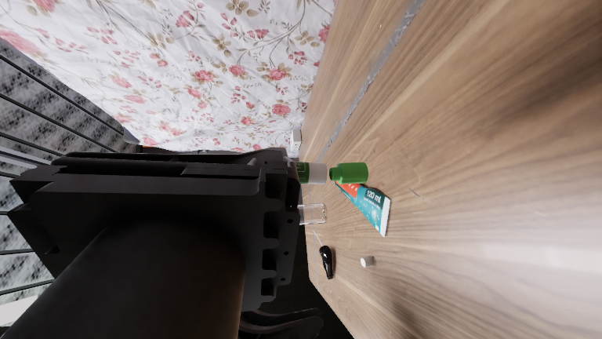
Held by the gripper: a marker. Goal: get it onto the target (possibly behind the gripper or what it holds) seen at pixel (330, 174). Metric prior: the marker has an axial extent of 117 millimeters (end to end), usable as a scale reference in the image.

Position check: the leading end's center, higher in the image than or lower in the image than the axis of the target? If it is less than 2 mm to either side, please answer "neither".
neither
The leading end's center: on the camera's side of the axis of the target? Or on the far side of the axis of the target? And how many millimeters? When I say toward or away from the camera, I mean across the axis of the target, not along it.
Can't tell exactly from this view: probably between 6.0 mm to the camera's side and 6.0 mm to the far side. A closer look or another angle would help.
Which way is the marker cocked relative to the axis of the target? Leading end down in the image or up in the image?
Down
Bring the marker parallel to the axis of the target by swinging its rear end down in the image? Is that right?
Yes
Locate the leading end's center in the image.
[324, 173]
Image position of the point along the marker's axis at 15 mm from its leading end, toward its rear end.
[306, 173]
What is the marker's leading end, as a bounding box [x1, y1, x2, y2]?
[322, 163, 327, 184]
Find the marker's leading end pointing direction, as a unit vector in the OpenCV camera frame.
[0.99, 0.05, 0.14]
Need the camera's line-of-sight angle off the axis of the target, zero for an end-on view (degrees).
73°
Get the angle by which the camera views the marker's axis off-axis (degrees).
76°
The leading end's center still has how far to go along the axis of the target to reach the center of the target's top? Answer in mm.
4.3 mm
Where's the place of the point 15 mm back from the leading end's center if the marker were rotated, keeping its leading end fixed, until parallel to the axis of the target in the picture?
[306, 174]
